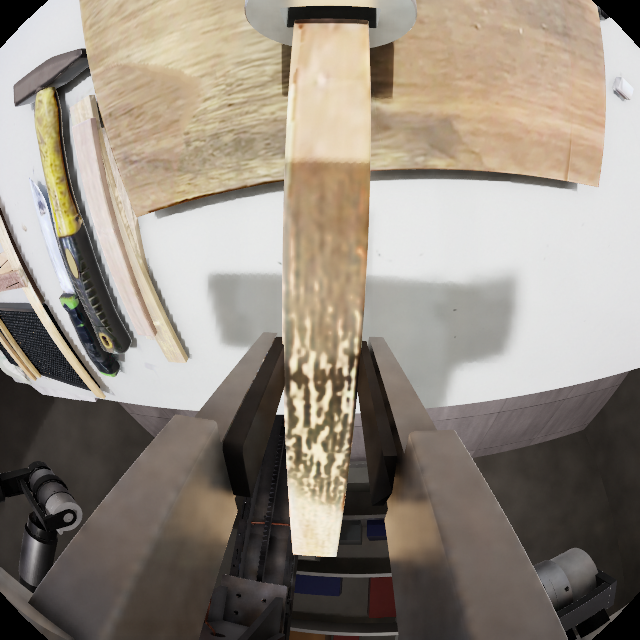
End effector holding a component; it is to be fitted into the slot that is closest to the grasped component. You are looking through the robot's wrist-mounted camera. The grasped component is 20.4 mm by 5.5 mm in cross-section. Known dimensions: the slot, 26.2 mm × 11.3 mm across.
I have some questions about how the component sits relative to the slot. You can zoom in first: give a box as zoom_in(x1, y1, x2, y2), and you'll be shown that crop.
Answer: zoom_in(180, 0, 490, 310)
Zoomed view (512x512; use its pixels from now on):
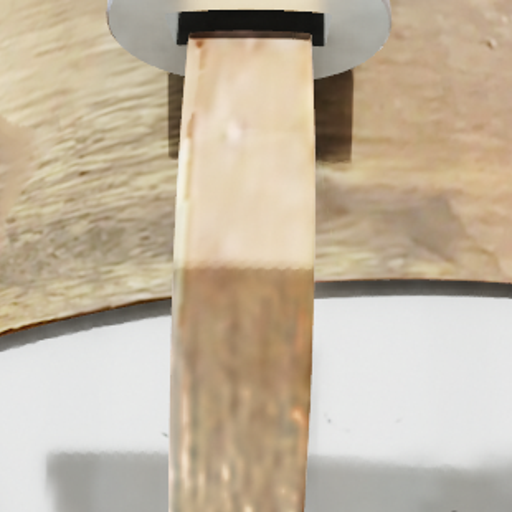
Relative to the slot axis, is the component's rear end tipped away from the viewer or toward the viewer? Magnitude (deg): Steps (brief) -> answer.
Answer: If it were straight, the component would be seen about 55° from end-on
It's seen about 47° from end-on
Its rear end leans 55 - 47 = 8° toward the viewer, so its leading end points away from the viewer
Answer: toward, 8°
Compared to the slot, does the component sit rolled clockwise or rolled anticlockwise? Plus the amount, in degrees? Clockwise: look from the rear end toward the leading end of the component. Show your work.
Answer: Across its leading end, its midline runs from [190, 40] to [310, 41]
Matched to the slot, that would run from [190, 41] to [310, 41]
So it's rolled about 1° clockwise
Answer: clockwise, 1°
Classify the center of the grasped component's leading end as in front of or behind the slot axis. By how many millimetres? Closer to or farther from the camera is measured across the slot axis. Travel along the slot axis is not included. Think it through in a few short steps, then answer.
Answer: Leading end at [250, 39], slot at [248, 27]
Gap along the axis ≈ 0.4 mm
Pushed straight in, it lands at [250, 37]
Its miss has a component of 10.4 px away from the viewer
Scale that way ≈ 2.91 px/mm
Offset = 10.4 / 2.91 = 3.6 mm
Answer: behind, 3.6 mm
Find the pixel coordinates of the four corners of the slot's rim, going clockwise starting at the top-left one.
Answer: [163, 13], [332, 13], [325, 47], [175, 45]
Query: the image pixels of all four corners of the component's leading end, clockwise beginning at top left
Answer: [188, 31], [311, 32], [308, 50], [192, 49]
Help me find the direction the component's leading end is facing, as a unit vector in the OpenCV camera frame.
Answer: [0.03, -0.96, -0.28]
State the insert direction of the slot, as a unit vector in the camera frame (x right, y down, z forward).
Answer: [0.03, -0.91, -0.40]
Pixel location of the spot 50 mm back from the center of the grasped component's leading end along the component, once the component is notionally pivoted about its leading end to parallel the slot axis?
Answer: [242, 296]
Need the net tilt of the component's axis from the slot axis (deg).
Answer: 8°
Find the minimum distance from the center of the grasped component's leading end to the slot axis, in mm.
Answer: 3.6 mm
